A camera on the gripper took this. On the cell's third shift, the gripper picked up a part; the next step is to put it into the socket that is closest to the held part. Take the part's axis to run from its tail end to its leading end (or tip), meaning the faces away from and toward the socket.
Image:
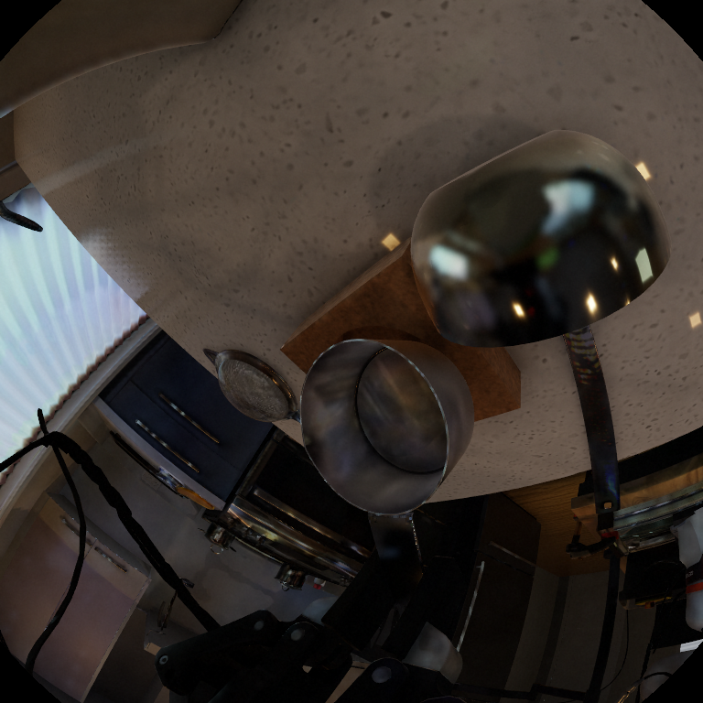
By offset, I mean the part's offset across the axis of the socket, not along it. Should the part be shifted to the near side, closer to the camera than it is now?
No
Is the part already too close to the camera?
Yes
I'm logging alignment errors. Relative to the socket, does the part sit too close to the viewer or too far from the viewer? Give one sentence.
It sits too close to the viewer.
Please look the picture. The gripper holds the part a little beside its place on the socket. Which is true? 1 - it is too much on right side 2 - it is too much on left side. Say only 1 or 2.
1
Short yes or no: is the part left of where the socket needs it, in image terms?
No
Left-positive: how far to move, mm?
12 mm
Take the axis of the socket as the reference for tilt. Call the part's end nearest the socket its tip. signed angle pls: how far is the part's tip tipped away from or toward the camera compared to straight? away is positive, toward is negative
+26.9°
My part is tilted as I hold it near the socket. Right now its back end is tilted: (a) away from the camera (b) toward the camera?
b
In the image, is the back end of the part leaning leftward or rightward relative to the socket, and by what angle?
Leftward, 25.8°
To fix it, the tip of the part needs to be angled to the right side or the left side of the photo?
It needs to be angled to the left side.
